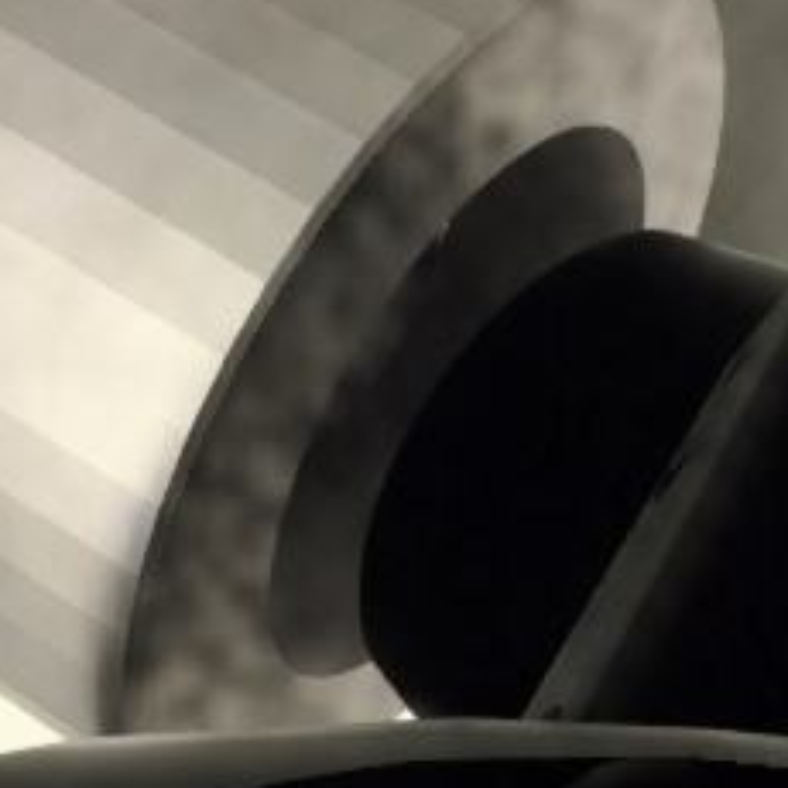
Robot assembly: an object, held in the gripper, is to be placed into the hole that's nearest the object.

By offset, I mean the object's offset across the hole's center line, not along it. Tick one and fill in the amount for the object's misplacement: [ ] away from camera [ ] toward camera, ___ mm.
Toward camera, 3 mm
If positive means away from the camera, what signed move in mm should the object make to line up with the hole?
+3 mm
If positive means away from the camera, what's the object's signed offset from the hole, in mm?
-3 mm
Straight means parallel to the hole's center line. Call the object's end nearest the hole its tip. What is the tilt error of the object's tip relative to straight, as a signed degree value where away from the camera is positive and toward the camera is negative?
+11°
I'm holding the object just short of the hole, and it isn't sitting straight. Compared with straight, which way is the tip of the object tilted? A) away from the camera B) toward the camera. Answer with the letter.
A
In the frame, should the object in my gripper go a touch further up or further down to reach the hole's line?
up
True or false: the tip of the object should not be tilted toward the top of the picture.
True
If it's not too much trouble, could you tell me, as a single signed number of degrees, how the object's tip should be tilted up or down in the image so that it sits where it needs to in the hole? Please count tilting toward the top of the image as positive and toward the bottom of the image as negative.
-3°
